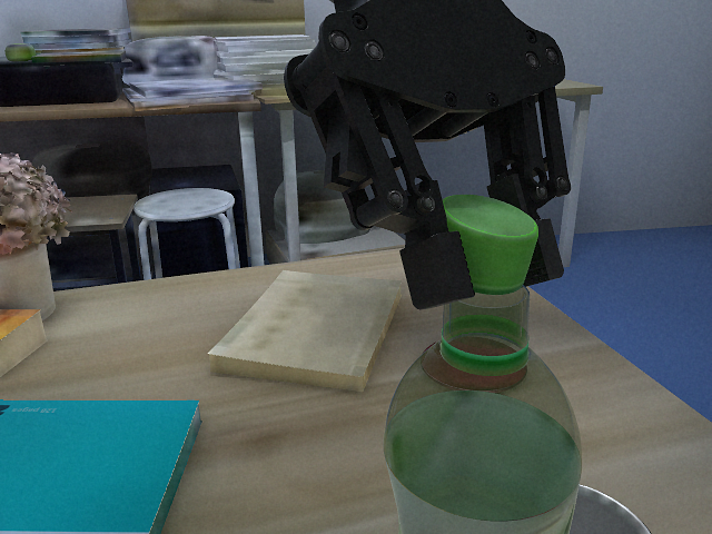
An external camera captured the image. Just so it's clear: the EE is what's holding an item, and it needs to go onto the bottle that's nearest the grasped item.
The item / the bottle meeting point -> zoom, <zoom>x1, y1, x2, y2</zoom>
<zoom>370, 110, 590, 330</zoom>
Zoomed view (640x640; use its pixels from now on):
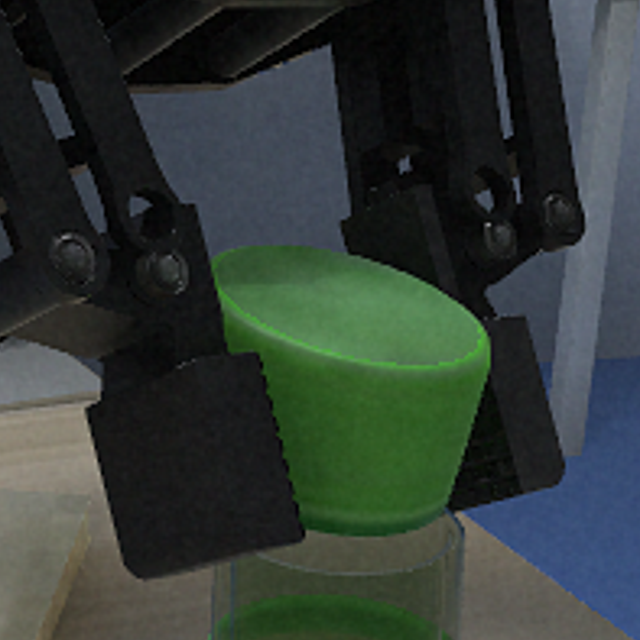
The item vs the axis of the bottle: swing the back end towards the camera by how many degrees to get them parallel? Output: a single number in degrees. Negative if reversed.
-4
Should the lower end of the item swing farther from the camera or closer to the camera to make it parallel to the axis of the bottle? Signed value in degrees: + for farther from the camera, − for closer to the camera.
-4
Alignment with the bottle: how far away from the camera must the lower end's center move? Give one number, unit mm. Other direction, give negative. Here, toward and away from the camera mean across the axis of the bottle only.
-3
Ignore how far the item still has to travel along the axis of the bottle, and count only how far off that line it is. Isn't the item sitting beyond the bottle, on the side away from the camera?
Yes
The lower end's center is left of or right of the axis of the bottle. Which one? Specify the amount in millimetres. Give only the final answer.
left, 4 mm
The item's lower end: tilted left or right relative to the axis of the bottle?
left
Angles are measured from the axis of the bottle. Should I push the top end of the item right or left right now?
Left
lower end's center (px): [301, 457]
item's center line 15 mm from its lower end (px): [343, 327]
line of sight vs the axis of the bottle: 66°
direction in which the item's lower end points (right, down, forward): [-0.18, 0.86, 0.48]
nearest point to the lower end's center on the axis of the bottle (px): [343, 473]
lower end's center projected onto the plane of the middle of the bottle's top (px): [298, 508]
